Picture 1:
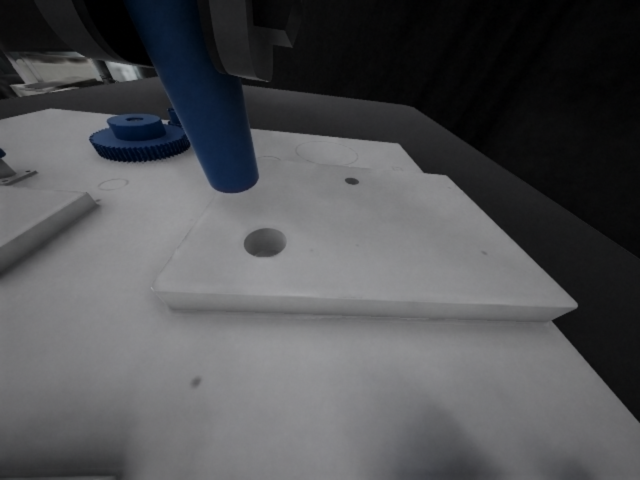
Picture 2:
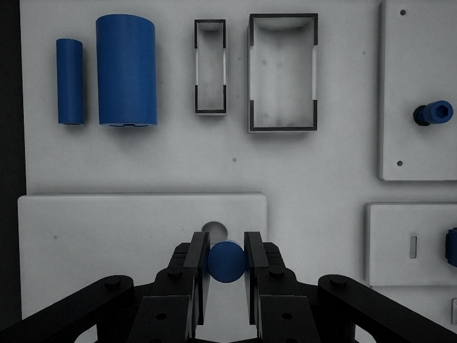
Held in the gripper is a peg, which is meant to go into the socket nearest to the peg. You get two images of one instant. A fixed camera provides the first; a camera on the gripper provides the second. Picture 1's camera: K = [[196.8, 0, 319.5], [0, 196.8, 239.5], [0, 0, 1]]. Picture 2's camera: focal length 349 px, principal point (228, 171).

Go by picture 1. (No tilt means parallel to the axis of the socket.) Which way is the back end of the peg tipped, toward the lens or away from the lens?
Toward the lens
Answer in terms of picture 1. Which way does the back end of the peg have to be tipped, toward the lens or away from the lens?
Away from the lens
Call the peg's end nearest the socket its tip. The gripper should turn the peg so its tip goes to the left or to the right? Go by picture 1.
So the tip goes to the left.
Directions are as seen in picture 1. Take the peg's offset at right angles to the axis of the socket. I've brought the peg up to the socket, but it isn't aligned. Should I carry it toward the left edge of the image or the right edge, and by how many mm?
The right edge, 7 mm
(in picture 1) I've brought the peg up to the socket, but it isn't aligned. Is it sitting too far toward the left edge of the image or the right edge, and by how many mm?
The left edge, 7 mm
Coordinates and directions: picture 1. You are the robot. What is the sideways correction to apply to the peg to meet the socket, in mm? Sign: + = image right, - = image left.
+7 mm
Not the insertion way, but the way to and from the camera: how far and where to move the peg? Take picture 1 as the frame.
7 mm closer to the camera
